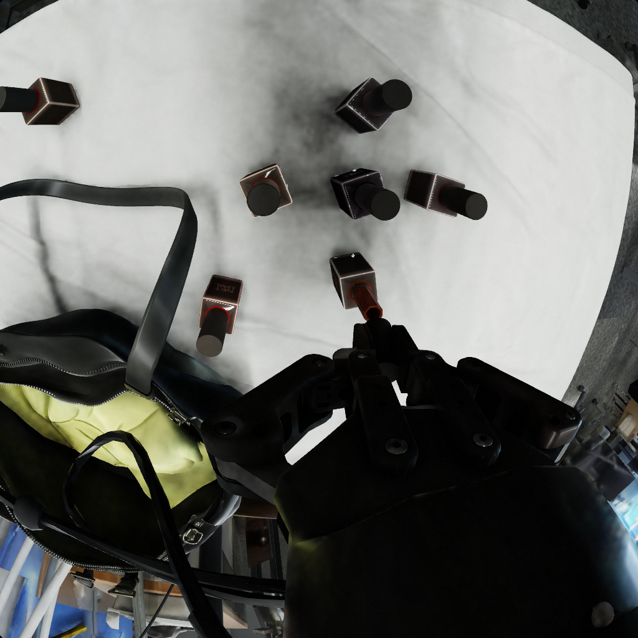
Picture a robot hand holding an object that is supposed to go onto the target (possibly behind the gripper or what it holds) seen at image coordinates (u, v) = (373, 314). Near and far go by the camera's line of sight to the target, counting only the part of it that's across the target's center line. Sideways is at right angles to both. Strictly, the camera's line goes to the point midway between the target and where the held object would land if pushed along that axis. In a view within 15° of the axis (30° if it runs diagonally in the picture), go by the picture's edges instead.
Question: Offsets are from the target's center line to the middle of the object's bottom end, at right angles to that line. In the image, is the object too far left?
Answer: Yes
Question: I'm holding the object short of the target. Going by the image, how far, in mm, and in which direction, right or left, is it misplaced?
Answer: 2 mm, left
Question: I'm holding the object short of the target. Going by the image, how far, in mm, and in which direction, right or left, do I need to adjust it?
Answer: 2 mm, right
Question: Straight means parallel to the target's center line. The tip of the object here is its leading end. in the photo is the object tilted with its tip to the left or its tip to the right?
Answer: right
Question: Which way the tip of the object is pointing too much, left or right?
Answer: It points too much to the right.
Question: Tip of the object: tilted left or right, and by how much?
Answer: Right by 13°
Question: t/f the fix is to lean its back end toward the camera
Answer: true
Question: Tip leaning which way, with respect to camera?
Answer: Toward the camera.
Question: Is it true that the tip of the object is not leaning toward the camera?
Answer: No
